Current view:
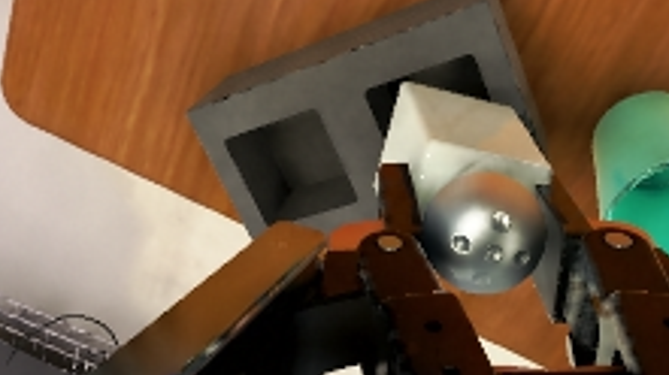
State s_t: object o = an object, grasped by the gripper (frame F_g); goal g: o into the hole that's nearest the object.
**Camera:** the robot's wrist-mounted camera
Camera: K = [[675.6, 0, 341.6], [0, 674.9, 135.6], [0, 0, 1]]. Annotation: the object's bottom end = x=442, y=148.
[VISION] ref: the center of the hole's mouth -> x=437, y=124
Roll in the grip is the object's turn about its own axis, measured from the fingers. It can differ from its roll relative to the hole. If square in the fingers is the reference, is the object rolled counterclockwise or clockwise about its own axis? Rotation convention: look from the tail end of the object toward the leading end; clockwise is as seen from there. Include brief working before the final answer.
Across its leading end, its midline runs from x=387, y=134 to x=498, y=162
Square in the fingers, that would run from x=385, y=148 to x=500, y=147
So it's rolled about 15° clockwise
Answer: clockwise
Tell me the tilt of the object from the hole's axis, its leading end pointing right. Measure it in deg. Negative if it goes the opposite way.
-9
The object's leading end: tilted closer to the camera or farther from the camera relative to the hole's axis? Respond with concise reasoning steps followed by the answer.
Leading end at x=442, y=148
50 mm back along its center line: x=469, y=203
If it were straight, that would be at x=426, y=232
The difference has a component of 34.4 px closer to the camera
At about 3.67 px/mm, that's 34.4 / 3.67 = 9.4 mm
Its tail end leans asin(9.4 / 50) = 11° that way, so its leading end points farther from the camera
Answer: farther
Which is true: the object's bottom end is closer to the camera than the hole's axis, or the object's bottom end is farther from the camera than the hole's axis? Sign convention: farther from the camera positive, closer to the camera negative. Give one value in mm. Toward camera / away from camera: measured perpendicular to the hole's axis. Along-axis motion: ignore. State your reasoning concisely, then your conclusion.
Leading end at x=442, y=148, hole at x=437, y=124
Gap along the axis ≈ 6.4 mm
Pushed straight in, it lands at x=444, y=140
Its miss has a component of 14.4 px farther from the camera
Scale that way ≈ 2.94 px/mm
Offset = 14.4 / 2.94 = 4.9 mm
Answer: 4.9
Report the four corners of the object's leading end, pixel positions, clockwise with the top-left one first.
x=402, y=79, x=515, y=107, x=481, y=214, x=372, y=187
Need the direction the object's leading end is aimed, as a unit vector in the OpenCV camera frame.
[0.02, -0.24, 0.97]
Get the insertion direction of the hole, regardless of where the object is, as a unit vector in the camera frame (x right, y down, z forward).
[0.21, -0.39, 0.90]
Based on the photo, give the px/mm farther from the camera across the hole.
3.0
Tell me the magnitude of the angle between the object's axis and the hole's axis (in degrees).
14°
